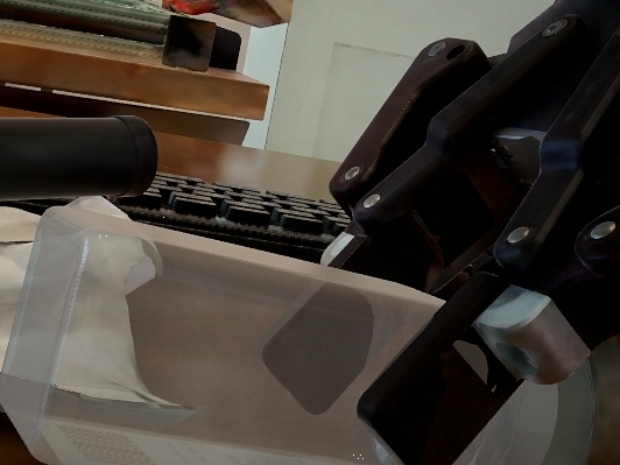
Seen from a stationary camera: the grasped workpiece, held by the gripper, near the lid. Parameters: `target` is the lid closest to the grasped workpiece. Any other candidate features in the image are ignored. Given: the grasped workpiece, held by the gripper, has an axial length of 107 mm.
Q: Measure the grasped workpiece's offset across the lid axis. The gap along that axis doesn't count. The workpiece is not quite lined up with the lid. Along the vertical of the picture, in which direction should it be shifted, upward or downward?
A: Upward

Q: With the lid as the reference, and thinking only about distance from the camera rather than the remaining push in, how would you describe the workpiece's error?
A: Further from the camera than the target

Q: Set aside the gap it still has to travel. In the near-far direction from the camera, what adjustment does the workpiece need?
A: Move it nearer the camera.

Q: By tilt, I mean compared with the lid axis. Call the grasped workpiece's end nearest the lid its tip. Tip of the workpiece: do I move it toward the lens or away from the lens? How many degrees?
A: Toward the lens, 3°

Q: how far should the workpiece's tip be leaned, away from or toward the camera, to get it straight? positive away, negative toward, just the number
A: -3°

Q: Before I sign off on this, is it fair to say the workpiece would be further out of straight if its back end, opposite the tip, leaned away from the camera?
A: No

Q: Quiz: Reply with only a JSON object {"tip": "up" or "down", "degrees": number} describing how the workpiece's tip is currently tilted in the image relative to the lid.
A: {"tip": "down", "degrees": 6}

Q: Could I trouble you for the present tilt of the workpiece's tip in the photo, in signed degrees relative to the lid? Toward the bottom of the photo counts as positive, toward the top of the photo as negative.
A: +6°

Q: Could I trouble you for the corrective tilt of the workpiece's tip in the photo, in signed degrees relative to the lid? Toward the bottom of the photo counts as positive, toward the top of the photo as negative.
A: -6°
